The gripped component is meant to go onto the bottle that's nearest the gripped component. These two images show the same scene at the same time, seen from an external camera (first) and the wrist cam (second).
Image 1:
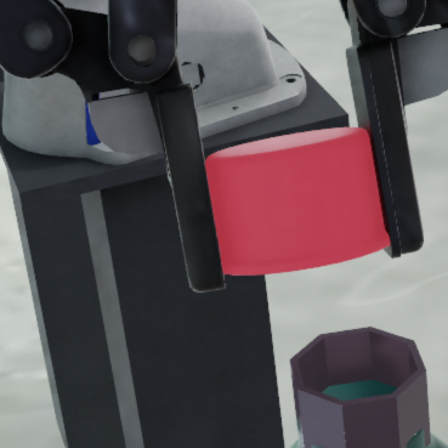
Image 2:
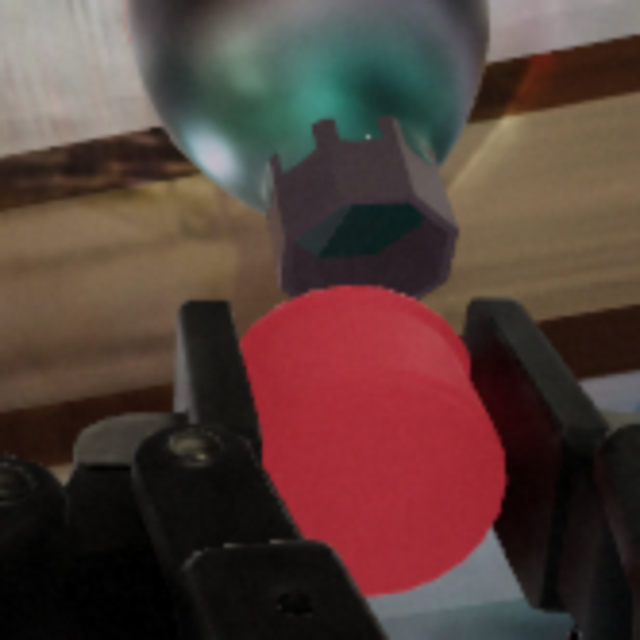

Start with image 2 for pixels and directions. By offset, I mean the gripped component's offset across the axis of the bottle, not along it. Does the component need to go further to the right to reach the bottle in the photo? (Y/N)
Y
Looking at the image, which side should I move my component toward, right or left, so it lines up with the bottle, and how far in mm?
Right, 7.4 mm
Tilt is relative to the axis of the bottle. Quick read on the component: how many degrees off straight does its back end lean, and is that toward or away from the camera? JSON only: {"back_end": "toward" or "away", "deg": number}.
{"back_end": "toward", "deg": 21}
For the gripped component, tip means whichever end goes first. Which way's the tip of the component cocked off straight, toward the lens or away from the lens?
Away
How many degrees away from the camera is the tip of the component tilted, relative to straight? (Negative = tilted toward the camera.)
21°
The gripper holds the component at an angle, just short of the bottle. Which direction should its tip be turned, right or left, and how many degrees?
Right, 4 degrees
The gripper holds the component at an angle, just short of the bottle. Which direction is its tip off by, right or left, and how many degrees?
Left, 4 degrees
